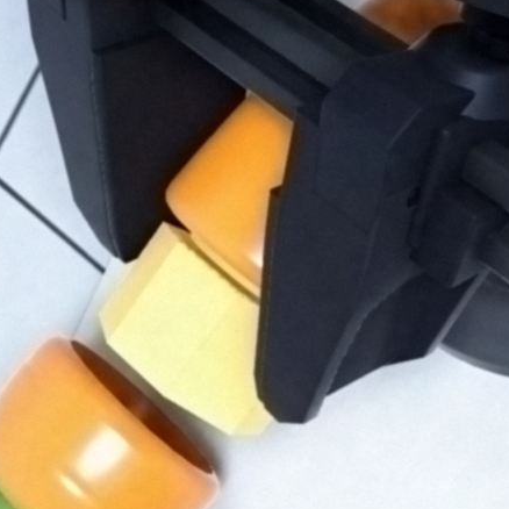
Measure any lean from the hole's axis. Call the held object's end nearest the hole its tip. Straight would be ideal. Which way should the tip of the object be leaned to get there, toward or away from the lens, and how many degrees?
Toward the lens, 10°

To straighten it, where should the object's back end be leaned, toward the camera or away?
It should be leaned away from the camera.

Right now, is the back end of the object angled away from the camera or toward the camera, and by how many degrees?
Toward the camera, 10 degrees

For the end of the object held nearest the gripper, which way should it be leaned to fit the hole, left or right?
right

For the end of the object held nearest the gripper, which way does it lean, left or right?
left
